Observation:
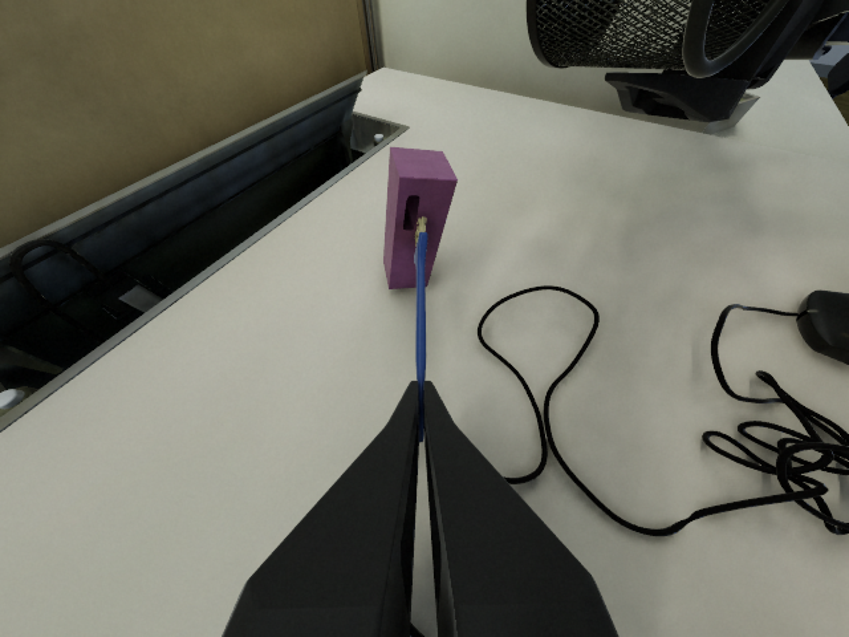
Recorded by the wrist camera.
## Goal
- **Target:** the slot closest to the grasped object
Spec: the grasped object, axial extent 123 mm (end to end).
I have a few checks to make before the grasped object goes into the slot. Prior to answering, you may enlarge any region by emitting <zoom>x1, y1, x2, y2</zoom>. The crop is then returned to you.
<zoom>340, 170, 540, 370</zoom>
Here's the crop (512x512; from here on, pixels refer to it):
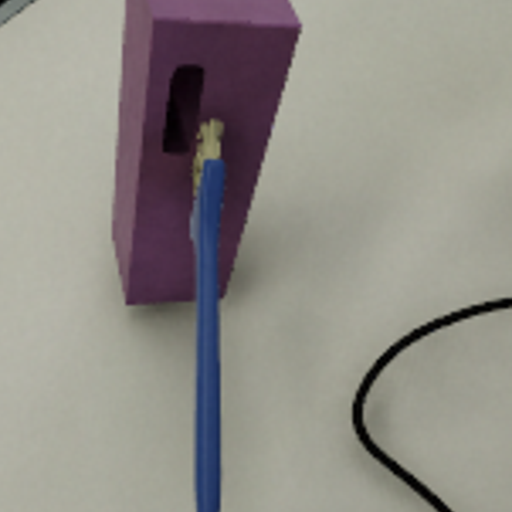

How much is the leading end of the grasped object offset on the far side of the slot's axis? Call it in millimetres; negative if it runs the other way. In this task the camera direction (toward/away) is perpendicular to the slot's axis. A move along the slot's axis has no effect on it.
10.9

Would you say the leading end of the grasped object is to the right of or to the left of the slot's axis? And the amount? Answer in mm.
right, 2.8 mm

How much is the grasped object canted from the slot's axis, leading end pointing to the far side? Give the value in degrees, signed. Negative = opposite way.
4

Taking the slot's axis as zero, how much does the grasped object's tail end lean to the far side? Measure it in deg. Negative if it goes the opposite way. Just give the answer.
-4
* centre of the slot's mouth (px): (182, 112)
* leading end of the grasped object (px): (206, 147)
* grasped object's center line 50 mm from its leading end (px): (206, 307)
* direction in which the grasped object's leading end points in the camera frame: [-0.01, -0.85, 0.53]
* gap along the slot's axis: 1.3 mm
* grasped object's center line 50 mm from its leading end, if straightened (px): (258, 304)
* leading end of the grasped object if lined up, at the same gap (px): (183, 116)
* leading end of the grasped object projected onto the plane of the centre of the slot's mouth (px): (205, 144)
